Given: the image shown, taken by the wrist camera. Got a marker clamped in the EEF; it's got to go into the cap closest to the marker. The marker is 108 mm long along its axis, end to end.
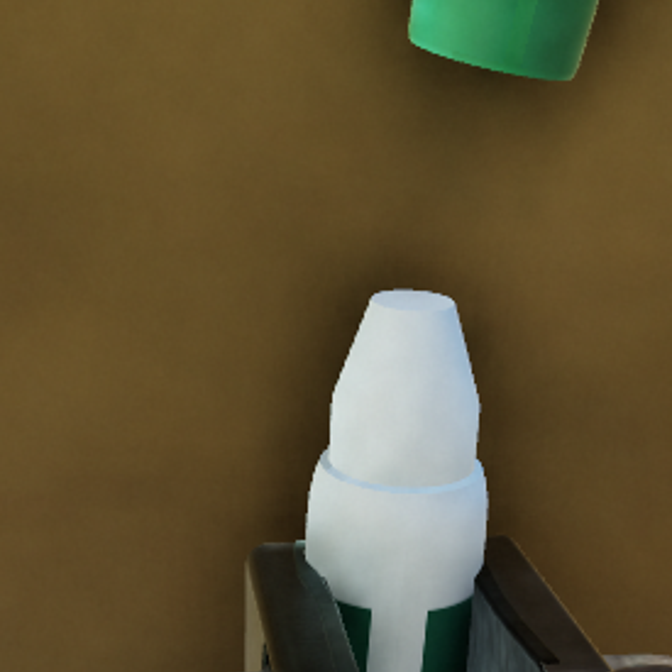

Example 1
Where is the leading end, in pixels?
[413, 300]

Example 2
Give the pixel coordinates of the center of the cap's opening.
[491, 57]

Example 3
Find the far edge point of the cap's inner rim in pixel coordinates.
[493, 47]

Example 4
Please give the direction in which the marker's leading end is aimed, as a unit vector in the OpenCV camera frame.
[0.01, -0.97, -0.23]

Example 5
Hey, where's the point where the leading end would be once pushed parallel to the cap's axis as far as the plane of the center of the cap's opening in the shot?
[470, 56]

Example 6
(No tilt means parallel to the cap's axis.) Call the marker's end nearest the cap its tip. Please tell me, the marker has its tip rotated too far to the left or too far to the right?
Too far to the left.

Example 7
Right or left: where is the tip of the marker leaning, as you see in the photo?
left

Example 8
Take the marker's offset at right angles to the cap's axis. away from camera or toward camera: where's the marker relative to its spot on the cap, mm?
toward camera, 2.6 mm

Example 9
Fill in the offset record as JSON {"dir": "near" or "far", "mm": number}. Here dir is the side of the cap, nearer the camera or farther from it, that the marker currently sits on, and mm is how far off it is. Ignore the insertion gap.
{"dir": "near", "mm": 2.6}
